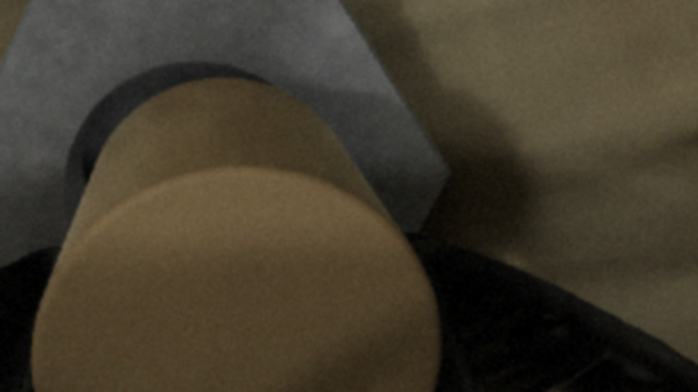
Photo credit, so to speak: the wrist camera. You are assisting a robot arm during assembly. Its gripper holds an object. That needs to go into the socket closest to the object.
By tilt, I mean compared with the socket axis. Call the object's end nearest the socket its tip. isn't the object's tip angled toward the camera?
yes
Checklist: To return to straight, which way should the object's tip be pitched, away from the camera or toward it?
The tip should be pitched 2° away from the camera.
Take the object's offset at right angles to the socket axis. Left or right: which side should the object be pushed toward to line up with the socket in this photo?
left
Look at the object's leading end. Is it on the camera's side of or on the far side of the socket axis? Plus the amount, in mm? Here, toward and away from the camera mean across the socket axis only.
Camera's side, 0.8 mm
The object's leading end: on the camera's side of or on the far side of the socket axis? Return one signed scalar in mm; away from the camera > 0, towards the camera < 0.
-0.8
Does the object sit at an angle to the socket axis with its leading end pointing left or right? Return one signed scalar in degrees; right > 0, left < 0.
-1
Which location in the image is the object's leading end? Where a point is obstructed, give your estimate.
[223, 206]
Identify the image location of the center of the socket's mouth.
[196, 191]
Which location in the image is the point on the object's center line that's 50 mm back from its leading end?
[237, 337]
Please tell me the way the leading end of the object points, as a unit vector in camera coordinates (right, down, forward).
[-0.07, -0.20, 0.98]
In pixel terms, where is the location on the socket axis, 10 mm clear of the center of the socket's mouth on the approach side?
[195, 206]
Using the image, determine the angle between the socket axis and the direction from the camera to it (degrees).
20 degrees
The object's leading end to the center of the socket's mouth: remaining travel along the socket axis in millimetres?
11.9 mm
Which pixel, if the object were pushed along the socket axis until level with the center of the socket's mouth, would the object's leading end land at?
[222, 187]
